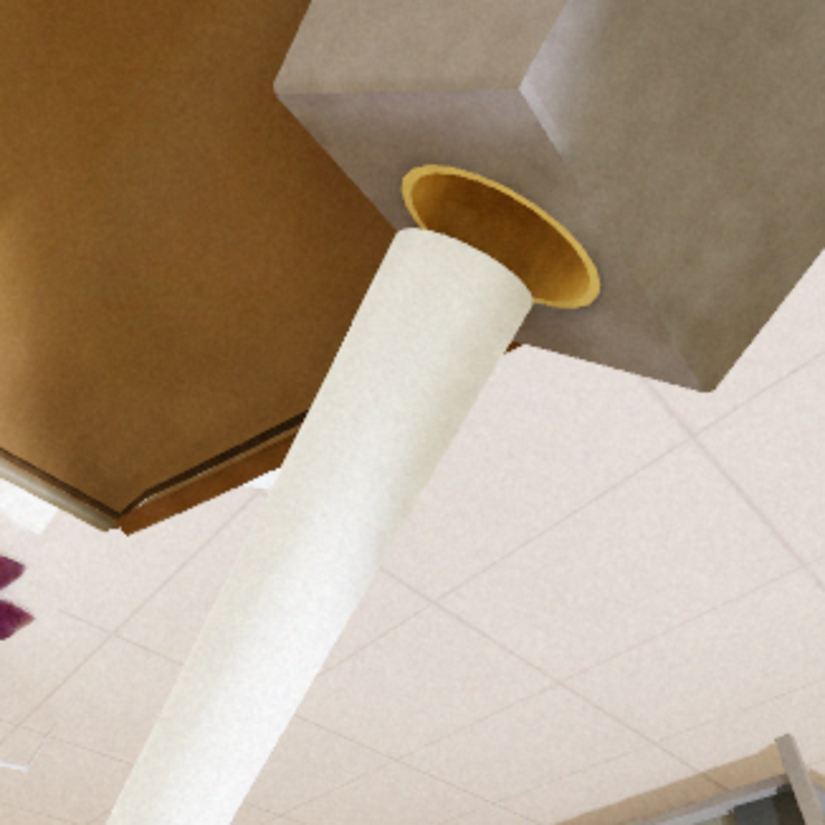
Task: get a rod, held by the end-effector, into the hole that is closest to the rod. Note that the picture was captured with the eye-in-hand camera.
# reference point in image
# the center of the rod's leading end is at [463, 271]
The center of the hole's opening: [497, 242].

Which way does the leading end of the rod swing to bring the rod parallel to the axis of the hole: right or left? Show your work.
Leading end at [463, 271]
50 mm back along its center line: [252, 664]
If it were straight, that would be at [233, 656]
The difference has a component of 20.0 px right
At about 7.06 px/mm, that's 20.0 / 7.06 = 2.8 mm
Its tail end leans asin(2.8 / 50) = 3° that way, so its leading end points left
Answer: Right

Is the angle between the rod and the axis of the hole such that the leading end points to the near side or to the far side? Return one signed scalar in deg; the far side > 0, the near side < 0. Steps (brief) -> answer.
Leading end at [463, 271]
50 mm back along its center line: [252, 664]
If it were straight, that would be at [233, 656]
The difference has a component of 1.7 px to the far side
At about 1.42 px/mm, that's 1.7 / 1.42 = 1.2 mm
Its tail end leans asin(1.2 / 50) = 1° that way, so its leading end points to the near side
Answer: -1

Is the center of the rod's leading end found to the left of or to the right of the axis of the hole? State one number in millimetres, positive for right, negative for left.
-1.6

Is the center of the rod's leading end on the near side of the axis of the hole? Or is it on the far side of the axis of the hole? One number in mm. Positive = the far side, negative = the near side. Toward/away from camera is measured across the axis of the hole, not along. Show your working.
Leading end at [463, 271], hole at [497, 242]
Gap along the axis ≈ 2.7 mm
Pushed straight in, it lands at [478, 245]
Its miss has a component of 13.4 px to the far side
Scale that way ≈ 3.57 px/mm
Offset = 13.4 / 3.57 = 3.8 mm
Answer: 3.8

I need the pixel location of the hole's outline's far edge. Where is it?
[478, 272]

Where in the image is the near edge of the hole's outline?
[522, 202]

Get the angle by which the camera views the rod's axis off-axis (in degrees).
76°

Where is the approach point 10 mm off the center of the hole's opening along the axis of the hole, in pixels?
[438, 340]

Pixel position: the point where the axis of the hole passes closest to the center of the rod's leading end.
[481, 269]
